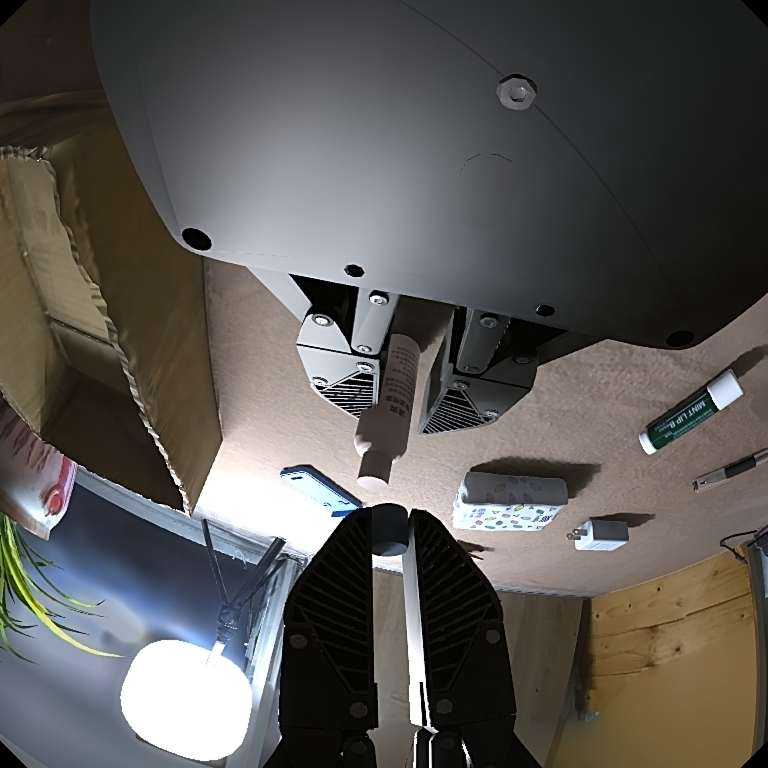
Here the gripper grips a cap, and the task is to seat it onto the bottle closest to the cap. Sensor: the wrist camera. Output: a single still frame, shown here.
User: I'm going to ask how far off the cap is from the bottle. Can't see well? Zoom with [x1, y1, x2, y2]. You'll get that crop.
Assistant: [330, 460, 460, 590]
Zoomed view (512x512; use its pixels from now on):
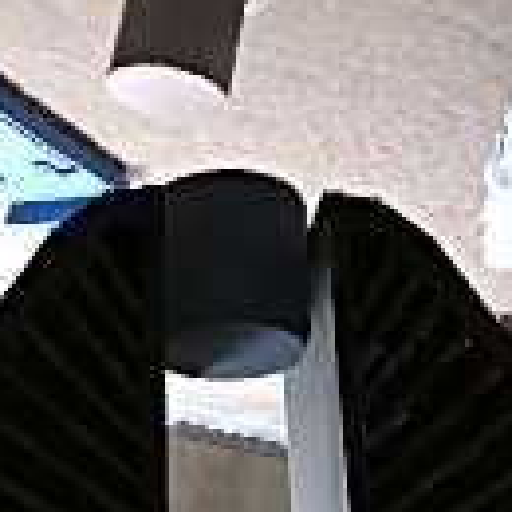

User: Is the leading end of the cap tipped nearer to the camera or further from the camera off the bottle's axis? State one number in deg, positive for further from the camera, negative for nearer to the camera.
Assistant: 9

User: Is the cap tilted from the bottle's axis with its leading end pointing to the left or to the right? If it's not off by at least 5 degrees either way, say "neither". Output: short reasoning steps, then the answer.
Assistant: Leading end at [224, 206]
10 mm back along its center line: [228, 302]
If it were straight, that would be at [207, 306]
The difference has a component of 19.4 px to the right
At about 11.27 px/mm, that's 19.4 / 11.27 = 1.7 mm
Its tail end leans asin(1.7 / 10) = 10° that way, so its leading end points to the left
Answer: Left

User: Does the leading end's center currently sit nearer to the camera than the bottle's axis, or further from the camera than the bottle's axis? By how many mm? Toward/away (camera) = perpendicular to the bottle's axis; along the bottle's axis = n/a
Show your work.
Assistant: Leading end at [224, 206], bottle at [166, 94]
Gap along the axis ≈ 8.1 mm
Pushed straight on, it lands at [238, 128]
Its miss has a component of 21.0 px further from the camera
Scale that way ≈ 4.41 px/mm
Offset = 21.0 / 4.41 = 4.8 mm
Answer: Further, 4.8 mm

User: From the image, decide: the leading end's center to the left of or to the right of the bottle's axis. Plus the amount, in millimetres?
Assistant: Right, 7.1 mm
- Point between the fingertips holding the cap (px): [226, 255]
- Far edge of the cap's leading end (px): [218, 244]
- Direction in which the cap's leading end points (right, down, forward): [-0.03, -0.65, 0.76]
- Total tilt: 13 degrees
